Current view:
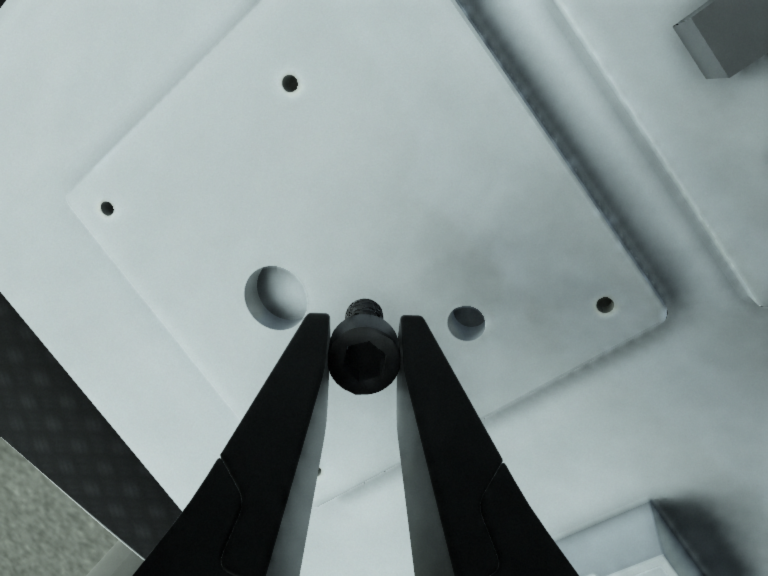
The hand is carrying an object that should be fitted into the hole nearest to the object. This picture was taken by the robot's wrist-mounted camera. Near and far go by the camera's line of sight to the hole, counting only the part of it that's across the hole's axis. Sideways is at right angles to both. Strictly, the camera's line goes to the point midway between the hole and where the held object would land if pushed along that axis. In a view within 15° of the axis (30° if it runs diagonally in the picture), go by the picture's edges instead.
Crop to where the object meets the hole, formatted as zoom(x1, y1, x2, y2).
zoom(210, 130, 490, 410)
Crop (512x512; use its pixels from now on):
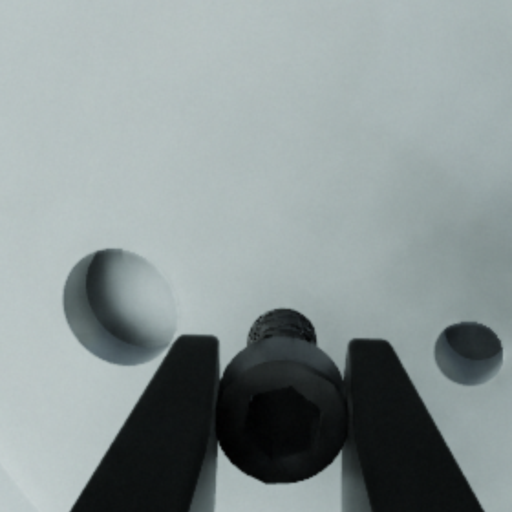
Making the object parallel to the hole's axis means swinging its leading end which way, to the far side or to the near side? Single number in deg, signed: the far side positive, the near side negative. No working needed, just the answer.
-11
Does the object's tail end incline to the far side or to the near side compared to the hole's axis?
near side
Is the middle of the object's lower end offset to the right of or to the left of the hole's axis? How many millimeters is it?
21.4 mm left
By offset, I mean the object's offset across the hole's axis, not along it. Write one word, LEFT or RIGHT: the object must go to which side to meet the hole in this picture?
RIGHT
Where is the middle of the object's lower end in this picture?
(282, 340)
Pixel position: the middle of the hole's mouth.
(468, 354)
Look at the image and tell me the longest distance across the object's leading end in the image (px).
69
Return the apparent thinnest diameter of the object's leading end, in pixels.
66
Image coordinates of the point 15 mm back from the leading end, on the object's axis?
(282, 380)
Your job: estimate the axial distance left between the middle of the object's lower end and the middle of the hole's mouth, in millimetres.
17.1
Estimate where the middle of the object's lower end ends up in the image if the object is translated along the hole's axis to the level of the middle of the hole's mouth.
(316, 296)
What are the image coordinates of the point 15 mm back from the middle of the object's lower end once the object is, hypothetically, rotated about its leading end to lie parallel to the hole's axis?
(244, 388)
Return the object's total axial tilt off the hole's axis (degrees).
16
